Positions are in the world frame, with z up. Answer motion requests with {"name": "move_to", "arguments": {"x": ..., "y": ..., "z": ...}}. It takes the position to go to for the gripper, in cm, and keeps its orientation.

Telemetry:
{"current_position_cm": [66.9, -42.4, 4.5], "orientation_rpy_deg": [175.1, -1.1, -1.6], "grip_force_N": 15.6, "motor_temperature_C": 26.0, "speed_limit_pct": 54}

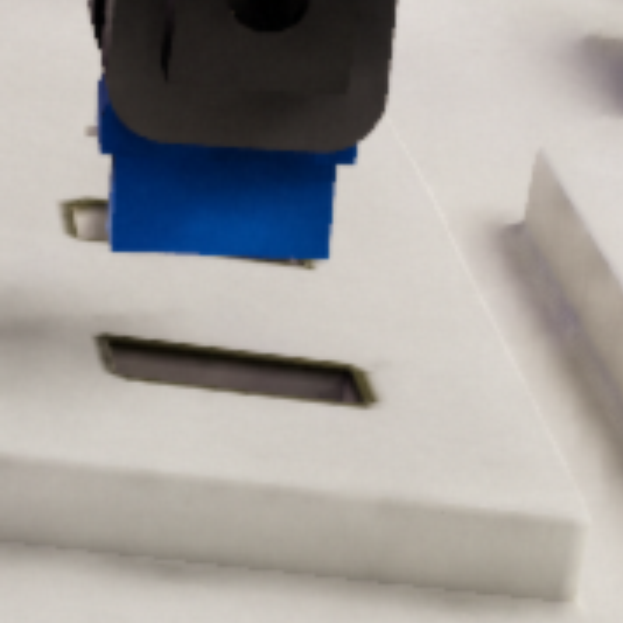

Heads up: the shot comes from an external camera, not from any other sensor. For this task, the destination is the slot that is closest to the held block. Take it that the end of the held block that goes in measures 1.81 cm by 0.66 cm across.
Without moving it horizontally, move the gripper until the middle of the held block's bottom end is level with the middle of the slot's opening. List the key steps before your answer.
Now at [66.9, -42.4, 4.5]
Move by [0.0, 0.0, -1.0]
x: 66.9 + 0.0 = 66.9
y: -42.4 + 0.0 = -42.4
z: 4.5 - 1.0 = 3.5
So: {"name": "move_to", "arguments": {"x": 66.9, "y": -42.4, "z": 3.5}}
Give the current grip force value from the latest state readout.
15.6 N
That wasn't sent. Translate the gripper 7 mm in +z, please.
{"name": "move_to", "arguments": {"x": 66.9, "y": -42.4, "z": 5.2}}
